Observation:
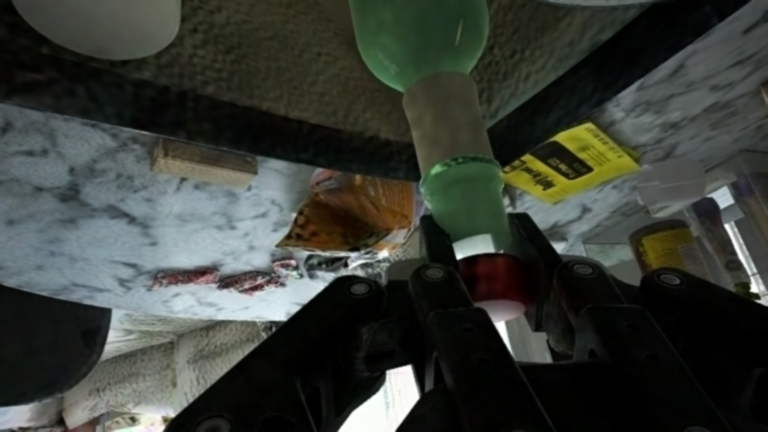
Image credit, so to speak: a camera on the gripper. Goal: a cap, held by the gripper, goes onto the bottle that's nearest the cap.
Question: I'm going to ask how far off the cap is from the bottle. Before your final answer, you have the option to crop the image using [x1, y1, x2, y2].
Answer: [410, 210, 550, 350]
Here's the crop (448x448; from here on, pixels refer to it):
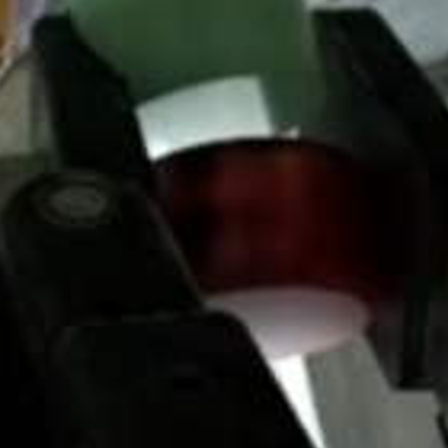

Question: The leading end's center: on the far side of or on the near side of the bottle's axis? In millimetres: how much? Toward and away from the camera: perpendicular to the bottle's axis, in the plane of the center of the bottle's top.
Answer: 0.4 mm to the far side

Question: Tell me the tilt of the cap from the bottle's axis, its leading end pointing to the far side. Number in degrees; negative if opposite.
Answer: 6

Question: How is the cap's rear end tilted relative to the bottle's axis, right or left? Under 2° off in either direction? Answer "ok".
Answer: Left

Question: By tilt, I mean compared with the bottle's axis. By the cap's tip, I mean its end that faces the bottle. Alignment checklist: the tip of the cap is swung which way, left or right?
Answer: right

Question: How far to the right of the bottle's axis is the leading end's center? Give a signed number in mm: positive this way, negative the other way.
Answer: -0.1
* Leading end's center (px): (230, 190)
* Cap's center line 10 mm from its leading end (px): (246, 293)
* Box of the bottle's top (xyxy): [101, 74, 329, 163]
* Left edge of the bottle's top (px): (101, 147)
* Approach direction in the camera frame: [-0.15, -0.90, 0.41]
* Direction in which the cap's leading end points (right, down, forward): [-0.05, -0.87, 0.50]
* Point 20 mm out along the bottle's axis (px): (264, 328)
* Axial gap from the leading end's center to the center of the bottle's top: 6.8 mm
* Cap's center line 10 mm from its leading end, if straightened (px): (255, 295)
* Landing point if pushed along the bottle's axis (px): (213, 123)
